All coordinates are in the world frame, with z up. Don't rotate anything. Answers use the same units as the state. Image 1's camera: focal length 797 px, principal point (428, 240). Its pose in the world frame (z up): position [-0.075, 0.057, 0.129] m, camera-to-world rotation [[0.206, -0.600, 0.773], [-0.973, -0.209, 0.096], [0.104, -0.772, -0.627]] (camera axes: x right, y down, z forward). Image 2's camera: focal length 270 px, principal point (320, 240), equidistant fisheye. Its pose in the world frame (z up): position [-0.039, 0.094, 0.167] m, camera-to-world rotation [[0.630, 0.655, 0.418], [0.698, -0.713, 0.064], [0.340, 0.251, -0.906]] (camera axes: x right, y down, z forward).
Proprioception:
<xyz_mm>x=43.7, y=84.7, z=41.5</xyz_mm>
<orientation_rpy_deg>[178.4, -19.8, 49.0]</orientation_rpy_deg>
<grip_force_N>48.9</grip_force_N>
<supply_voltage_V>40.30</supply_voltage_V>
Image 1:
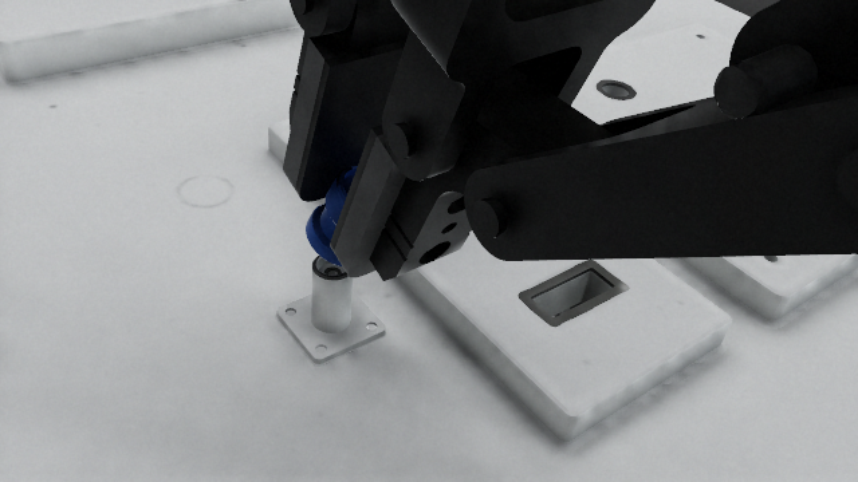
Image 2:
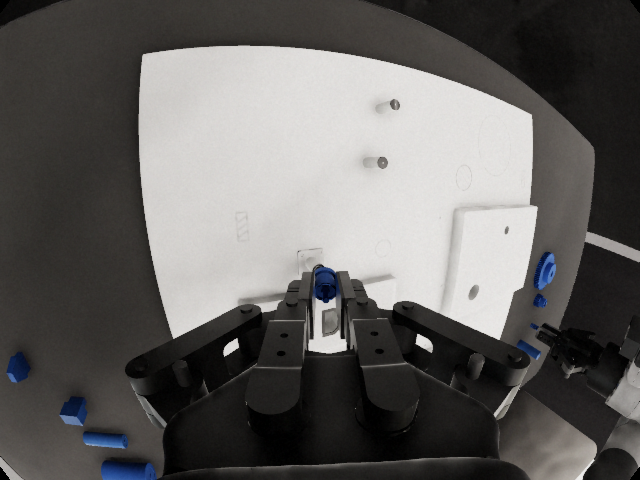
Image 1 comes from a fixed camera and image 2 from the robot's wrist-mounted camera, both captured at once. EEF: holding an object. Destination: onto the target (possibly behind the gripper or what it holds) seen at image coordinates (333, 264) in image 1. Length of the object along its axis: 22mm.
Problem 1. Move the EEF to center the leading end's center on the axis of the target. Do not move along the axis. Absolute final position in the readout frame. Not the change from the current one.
x=40.6, y=84.8, z=41.5
